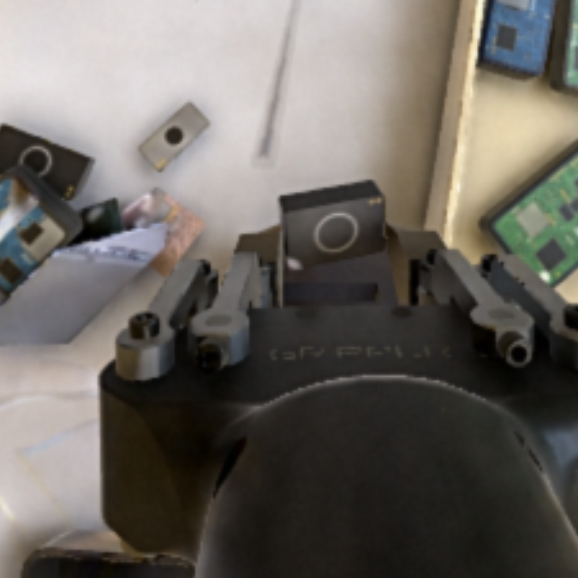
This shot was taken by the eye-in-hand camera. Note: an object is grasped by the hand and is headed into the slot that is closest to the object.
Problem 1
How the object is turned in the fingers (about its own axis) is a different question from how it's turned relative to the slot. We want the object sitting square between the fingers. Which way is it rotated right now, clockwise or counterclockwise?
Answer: Right now it's rotated counterclockwise, by 14°.
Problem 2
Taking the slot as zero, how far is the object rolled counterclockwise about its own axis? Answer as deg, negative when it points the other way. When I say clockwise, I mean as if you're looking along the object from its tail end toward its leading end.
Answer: 10
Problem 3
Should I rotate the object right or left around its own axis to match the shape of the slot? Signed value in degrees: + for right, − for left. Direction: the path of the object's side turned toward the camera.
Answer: -10
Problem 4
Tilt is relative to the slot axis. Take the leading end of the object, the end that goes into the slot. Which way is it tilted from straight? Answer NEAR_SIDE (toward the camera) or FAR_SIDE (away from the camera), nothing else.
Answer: FAR_SIDE
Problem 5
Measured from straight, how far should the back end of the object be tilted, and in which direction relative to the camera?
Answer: 8°, away from the camera
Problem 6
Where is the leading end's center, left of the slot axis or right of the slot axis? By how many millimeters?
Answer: 0 mm
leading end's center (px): [333, 252]
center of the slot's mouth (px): [330, 291]
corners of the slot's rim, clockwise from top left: [279, 282], [376, 283], [382, 301], [280, 301]
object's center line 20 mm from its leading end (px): [331, 204]
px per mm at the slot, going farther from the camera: 1.6
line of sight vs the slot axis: 57°
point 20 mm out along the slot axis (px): [333, 241]
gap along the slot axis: 16 mm
